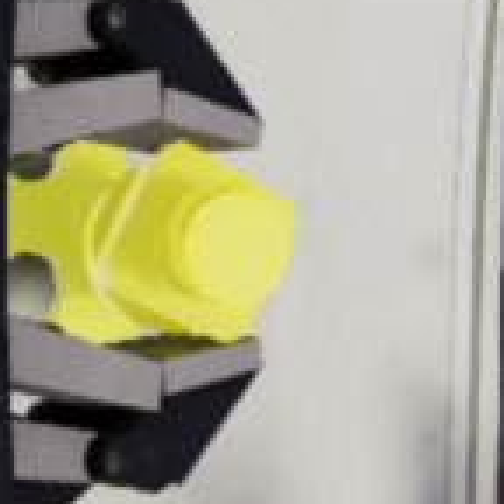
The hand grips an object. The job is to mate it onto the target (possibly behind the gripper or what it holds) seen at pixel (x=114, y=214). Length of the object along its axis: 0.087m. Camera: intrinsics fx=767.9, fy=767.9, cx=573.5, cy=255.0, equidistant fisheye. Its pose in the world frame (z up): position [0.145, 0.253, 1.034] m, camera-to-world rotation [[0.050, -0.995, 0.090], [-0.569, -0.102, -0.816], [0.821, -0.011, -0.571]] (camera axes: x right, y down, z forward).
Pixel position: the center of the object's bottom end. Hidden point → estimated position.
(155, 246)
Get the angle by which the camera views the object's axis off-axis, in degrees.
9°
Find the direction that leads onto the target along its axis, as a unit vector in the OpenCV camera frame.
[-0.82, 0.01, 0.57]
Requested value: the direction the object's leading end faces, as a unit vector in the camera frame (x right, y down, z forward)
[-0.64, 0.00, 0.77]
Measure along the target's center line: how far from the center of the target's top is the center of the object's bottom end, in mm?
Unclear at this size: probably 28 to 54 mm. A closer look would settle it.
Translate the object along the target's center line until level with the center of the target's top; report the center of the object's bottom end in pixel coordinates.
(116, 248)
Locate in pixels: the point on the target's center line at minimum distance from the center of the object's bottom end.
(154, 208)
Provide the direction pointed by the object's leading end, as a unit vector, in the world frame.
[0.04, -0.26, -0.97]
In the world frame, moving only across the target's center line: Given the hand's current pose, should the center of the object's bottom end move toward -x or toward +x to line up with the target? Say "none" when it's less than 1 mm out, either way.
+x
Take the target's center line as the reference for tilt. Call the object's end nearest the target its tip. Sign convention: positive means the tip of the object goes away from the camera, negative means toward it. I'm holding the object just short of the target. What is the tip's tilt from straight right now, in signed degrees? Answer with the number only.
15
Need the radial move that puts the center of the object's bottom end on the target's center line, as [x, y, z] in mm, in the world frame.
[10.2, 1.5, 0.0]
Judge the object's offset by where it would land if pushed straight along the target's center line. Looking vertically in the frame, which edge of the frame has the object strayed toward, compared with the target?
The bottom edge
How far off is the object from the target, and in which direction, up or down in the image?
10.3 mm down
